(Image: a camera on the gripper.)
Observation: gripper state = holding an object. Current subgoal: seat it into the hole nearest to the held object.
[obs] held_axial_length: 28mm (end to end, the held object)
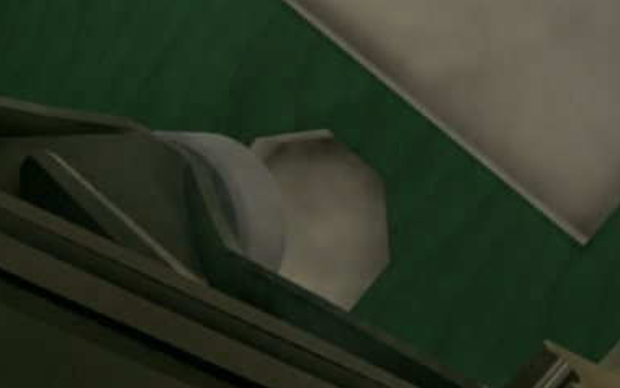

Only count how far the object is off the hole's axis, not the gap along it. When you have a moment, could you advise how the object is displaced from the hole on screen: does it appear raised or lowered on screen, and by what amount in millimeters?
Lowered, 0.8 mm

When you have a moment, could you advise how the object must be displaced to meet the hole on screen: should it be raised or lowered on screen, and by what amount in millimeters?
Raised, 0.8 mm

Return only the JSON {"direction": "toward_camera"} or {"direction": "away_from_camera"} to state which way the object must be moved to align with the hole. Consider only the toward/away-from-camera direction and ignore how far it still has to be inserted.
{"direction": "toward_camera"}

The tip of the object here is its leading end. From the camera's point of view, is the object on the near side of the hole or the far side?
The far side.

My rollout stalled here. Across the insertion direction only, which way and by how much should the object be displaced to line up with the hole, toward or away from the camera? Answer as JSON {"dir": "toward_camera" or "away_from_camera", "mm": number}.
{"dir": "toward_camera", "mm": 4.0}

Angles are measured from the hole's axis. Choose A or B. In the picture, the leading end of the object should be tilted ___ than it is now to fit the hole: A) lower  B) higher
A

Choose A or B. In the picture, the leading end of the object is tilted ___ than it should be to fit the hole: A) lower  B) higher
B
